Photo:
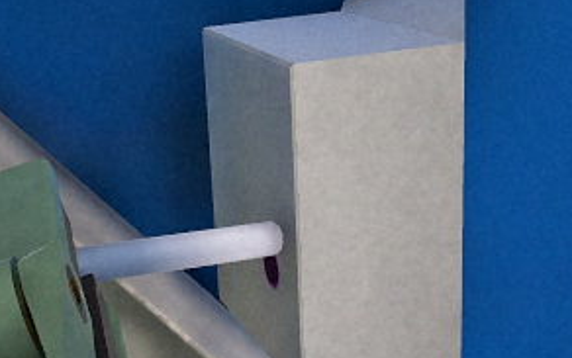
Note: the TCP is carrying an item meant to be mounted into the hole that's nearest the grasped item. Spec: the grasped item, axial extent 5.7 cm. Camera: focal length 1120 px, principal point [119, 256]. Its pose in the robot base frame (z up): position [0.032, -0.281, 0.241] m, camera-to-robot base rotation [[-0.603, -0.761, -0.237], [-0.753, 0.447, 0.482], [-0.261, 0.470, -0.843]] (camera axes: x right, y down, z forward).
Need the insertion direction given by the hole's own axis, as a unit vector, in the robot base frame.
[-0.51, -0.72, -0.46]
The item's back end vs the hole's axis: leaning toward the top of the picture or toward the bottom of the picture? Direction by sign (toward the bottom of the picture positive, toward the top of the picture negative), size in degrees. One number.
-1
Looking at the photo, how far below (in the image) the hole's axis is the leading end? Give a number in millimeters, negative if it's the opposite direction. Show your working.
Leading end at [277, 237], hole at [270, 266]
Gap along the axis ≈ 1.0 mm
Pushed straight in, it lands at [282, 236]
Its miss has a component of 27.2 px toward the top of the picture
Scale that way ≈ 5.59 px/mm
Offset = 27.2 / 5.59 = 4.9 mm
So: -4.9
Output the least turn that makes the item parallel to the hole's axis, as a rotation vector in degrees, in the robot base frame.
[-10, 3, 6]
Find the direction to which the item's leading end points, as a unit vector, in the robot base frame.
[-0.56, -0.57, -0.60]
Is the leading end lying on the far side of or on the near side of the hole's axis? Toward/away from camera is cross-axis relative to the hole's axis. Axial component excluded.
Near side
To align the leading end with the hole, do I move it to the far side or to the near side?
Far side
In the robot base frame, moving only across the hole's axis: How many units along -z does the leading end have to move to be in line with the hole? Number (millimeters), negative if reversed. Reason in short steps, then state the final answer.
Move toward the bottom of the picture ≈ 4.9 mm, along [-0.84, 0.32, 0.44]
Move to the far side ≈ 9.5 mm, along [-0.17, 0.62, -0.77]
z: 4.9 × 0.44 + 9.5 × -0.77 = -5.2 mm
So: +5.2
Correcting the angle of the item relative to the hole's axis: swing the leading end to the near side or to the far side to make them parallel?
Near side
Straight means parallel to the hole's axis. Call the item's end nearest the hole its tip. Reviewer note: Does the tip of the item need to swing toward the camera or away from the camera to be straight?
The tip needs to swing 12° toward the camera.
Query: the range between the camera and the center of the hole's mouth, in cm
20.7 cm
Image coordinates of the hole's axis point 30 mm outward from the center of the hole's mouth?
[110, 291]
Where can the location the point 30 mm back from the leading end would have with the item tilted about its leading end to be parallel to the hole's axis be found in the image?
[109, 263]
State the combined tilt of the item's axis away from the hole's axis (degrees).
12°
